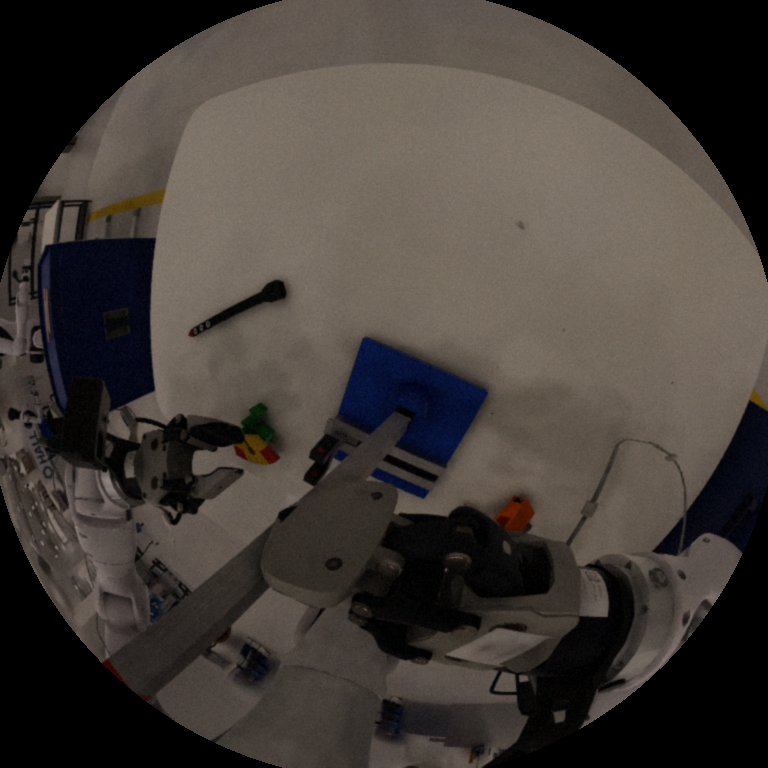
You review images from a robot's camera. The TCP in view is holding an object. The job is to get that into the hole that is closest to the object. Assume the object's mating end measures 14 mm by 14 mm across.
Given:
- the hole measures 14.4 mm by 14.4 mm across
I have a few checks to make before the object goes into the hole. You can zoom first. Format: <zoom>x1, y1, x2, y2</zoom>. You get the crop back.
<zoom>340, 370, 440, 470</zoom>
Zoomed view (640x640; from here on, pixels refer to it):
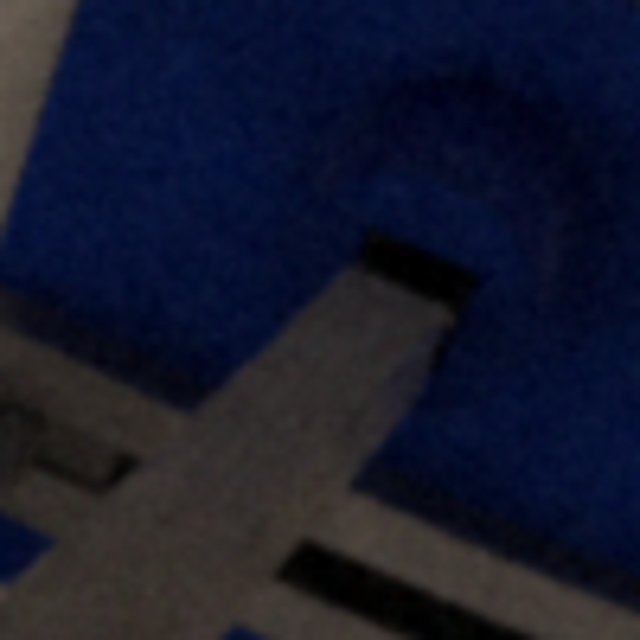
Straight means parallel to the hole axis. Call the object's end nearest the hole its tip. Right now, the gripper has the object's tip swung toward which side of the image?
Right
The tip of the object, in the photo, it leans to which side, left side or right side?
right
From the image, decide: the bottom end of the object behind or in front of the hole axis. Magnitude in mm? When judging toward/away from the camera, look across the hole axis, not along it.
0 mm
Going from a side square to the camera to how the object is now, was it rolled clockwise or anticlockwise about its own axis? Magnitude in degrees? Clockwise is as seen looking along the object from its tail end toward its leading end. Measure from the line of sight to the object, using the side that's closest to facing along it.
anticlockwise, 21°
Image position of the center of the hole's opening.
(402, 300)
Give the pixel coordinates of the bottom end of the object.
(384, 331)
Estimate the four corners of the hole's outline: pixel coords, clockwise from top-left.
(371, 229), (477, 277), (433, 369), (330, 322)
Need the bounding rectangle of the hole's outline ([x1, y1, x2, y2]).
[330, 229, 477, 369]
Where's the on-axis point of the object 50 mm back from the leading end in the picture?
(218, 512)
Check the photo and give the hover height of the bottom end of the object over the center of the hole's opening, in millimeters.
10 mm
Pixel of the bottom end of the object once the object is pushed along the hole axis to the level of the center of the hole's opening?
(399, 298)
